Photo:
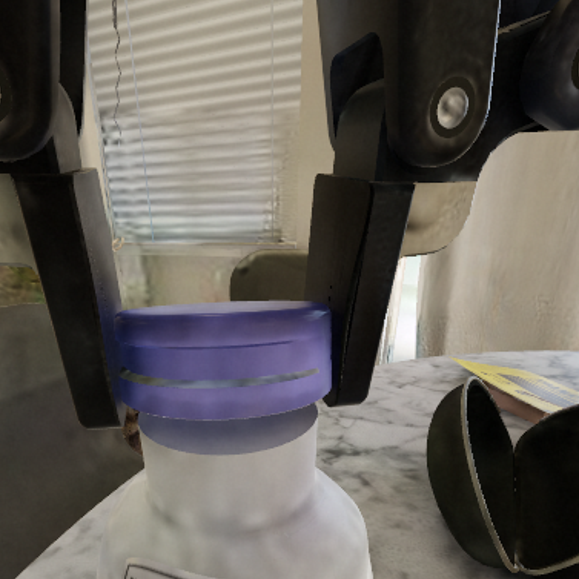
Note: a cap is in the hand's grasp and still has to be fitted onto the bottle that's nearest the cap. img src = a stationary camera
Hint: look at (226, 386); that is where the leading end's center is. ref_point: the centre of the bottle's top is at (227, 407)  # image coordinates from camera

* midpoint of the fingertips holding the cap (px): (226, 396)
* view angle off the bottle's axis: 65°
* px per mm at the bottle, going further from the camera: 2.2
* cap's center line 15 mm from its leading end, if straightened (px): (223, 308)
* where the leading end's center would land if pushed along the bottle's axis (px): (227, 407)
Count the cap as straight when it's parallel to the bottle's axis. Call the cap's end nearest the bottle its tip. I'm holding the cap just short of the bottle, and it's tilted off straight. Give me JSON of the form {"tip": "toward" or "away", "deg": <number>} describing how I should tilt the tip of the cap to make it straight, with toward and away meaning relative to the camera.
{"tip": "away", "deg": 8}
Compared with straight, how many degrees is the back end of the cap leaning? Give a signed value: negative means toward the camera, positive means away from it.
+8°
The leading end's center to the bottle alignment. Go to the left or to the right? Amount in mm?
0.0 mm
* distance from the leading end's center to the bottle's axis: 0.0 mm
